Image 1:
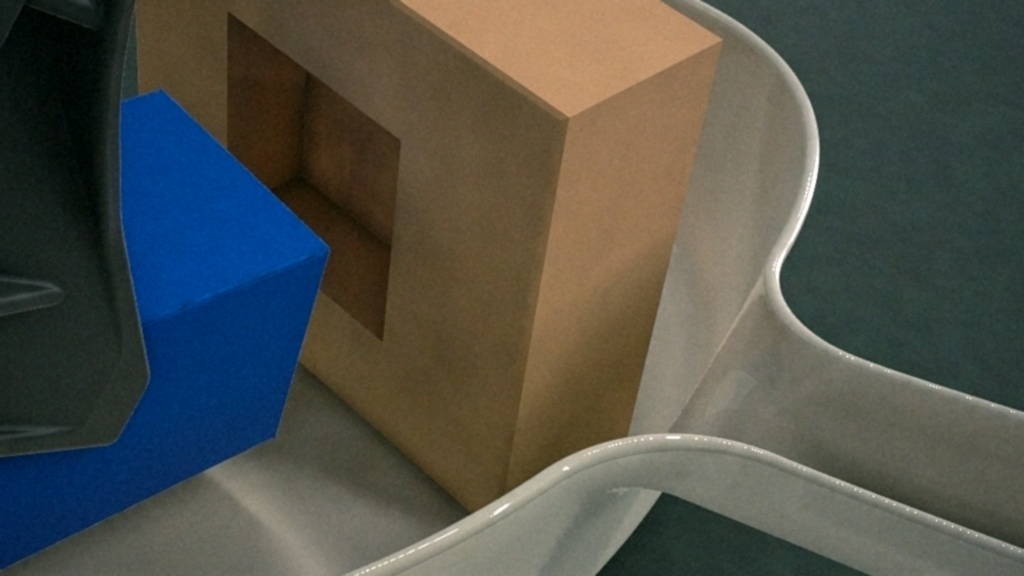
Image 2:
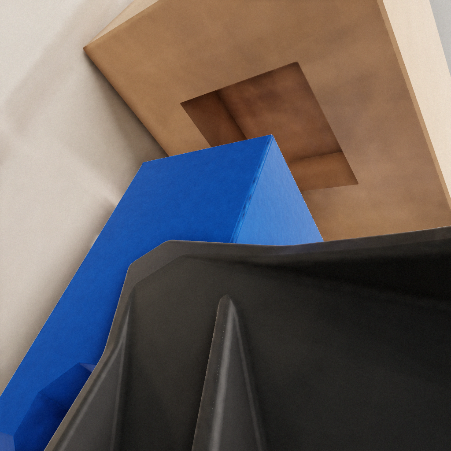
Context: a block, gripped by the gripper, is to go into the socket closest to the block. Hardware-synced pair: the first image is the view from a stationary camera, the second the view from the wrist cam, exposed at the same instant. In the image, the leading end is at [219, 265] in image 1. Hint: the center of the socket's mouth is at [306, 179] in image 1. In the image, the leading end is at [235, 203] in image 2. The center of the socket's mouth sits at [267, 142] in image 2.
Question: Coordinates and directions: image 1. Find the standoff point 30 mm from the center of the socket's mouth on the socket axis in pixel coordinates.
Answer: [164, 246]
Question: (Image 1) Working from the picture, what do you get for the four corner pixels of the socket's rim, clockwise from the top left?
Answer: [227, 10], [401, 140], [382, 342], [226, 211]
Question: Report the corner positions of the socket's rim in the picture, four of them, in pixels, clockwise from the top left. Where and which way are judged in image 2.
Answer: [179, 103], [297, 60], [359, 184], [247, 197]
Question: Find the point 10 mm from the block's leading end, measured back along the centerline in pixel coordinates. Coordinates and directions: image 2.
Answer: [225, 227]
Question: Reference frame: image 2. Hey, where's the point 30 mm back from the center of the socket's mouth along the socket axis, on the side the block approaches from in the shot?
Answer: [230, 211]
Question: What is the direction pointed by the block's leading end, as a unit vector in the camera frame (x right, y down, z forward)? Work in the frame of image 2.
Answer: [0.29, -0.75, 0.59]
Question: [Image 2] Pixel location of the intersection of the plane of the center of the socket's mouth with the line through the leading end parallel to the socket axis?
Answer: [260, 155]
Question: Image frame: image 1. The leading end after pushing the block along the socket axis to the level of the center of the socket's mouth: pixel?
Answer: [321, 215]
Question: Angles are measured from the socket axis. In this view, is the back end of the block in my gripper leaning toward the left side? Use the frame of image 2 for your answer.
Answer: No
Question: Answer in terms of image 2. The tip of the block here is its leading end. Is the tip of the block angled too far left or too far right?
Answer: Too far left
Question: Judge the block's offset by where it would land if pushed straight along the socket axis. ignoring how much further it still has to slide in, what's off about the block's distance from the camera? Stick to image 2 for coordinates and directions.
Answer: it's too far
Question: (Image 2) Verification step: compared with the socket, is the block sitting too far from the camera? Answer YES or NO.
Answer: YES
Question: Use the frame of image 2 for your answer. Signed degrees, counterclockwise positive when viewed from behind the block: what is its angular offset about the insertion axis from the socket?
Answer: -6
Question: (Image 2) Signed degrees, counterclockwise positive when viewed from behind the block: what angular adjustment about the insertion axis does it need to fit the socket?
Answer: +6
